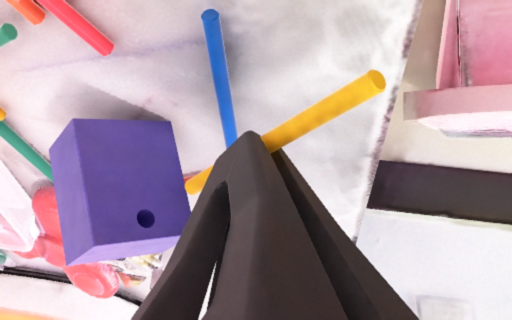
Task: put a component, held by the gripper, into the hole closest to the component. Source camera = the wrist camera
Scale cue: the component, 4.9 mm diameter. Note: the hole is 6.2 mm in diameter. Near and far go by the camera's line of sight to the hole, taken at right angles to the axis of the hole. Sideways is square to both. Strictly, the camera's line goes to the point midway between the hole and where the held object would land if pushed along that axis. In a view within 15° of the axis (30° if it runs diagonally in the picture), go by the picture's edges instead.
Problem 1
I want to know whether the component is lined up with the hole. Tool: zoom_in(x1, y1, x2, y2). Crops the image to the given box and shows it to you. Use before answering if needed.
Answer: zoom_in(100, 140, 210, 250)
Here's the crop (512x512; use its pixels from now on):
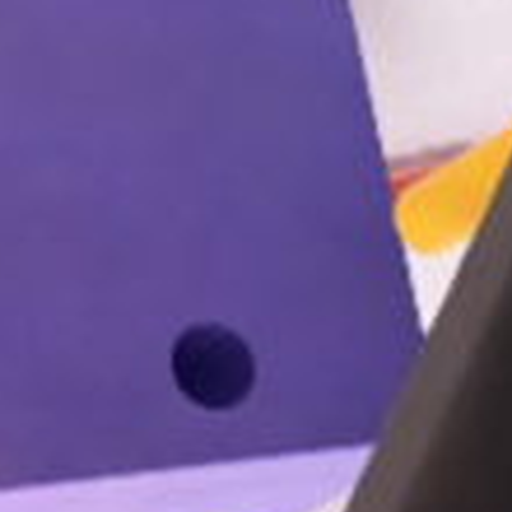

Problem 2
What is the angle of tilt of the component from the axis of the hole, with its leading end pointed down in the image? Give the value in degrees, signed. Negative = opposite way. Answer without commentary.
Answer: -2

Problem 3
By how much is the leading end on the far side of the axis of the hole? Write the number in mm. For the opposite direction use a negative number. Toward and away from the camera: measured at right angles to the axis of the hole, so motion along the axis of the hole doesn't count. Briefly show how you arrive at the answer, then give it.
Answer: Leading end at (424, 221), hole at (213, 366)
Gap along the axis ≈ 18.6 mm
Pushed straight in, it lands at (293, 311)
Its miss has a component of 96.7 px away from the camera
Scale that way ≈ 12.83 px/mm
Offset = 96.7 / 12.83 = 7.5 mm
So: +7.5
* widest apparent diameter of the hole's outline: 91 px
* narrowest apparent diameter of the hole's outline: 80 px
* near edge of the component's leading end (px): (397, 240)
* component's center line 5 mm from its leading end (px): (463, 199)
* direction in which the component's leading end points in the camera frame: [-0.57, 0.31, 0.76]
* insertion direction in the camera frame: [-0.58, 0.37, 0.73]
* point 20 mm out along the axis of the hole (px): (353, 270)
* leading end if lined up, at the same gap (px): (342, 278)
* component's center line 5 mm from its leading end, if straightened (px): (464, 194)
